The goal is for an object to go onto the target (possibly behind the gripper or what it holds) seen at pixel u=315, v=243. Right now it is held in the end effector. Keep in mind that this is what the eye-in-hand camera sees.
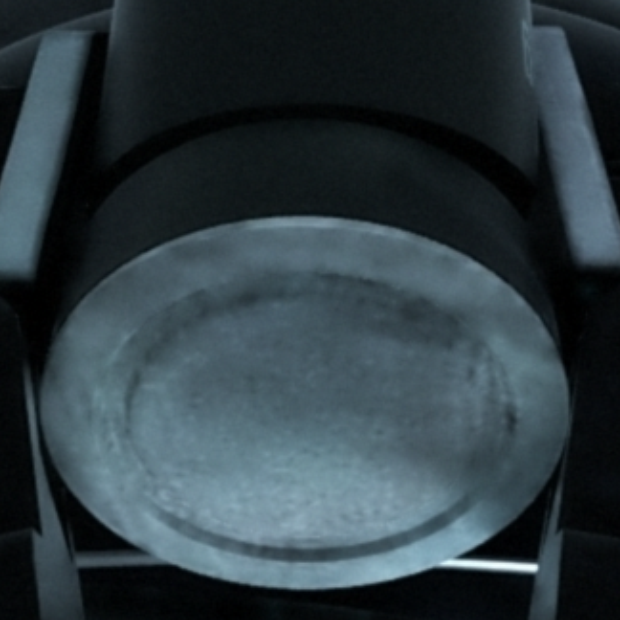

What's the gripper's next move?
Swing the object's back end 21° further from the camera, pivoting on its leading end. Then slide it straight on.
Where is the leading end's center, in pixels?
(307, 321)
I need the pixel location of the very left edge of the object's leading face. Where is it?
(66, 313)
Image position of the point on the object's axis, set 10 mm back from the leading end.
(304, 406)
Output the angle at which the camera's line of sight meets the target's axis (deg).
59
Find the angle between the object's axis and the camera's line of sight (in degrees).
42
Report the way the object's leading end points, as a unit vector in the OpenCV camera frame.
[0.00, -0.65, 0.76]
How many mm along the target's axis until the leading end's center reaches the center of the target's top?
8 mm
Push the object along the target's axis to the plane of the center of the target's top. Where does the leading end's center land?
(310, 242)
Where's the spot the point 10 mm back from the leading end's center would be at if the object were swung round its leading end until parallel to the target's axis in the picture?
(303, 431)
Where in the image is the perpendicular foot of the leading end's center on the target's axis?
(312, 322)
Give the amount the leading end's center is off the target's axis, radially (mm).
0
